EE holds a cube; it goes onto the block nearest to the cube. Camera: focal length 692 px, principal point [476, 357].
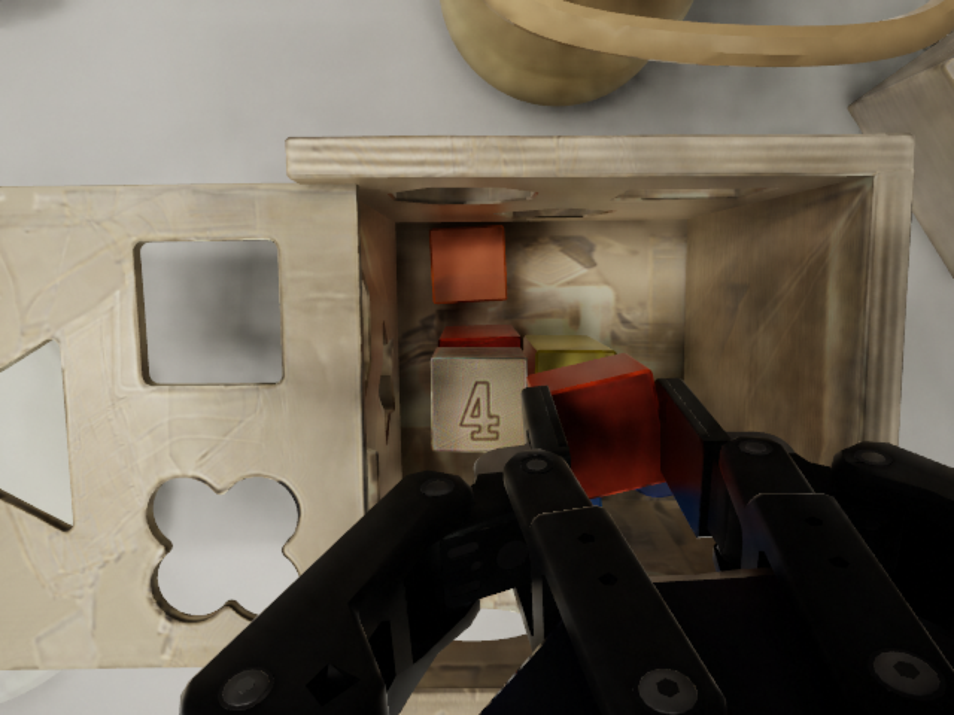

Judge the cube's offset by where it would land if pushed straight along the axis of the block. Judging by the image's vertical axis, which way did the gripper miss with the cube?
Up
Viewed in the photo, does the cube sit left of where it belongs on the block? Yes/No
Yes
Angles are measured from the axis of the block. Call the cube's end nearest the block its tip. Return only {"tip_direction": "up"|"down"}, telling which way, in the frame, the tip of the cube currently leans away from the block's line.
{"tip_direction": "up"}
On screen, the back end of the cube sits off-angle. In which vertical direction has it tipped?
Down
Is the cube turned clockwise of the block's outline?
No.
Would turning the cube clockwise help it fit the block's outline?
Yes.
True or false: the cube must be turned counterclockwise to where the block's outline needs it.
False
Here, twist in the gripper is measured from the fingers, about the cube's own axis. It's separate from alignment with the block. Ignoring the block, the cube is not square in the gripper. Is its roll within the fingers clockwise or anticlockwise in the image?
Anticlockwise
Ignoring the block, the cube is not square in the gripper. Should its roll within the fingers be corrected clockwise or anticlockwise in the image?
Clockwise
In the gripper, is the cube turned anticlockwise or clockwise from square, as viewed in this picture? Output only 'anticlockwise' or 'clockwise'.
anticlockwise
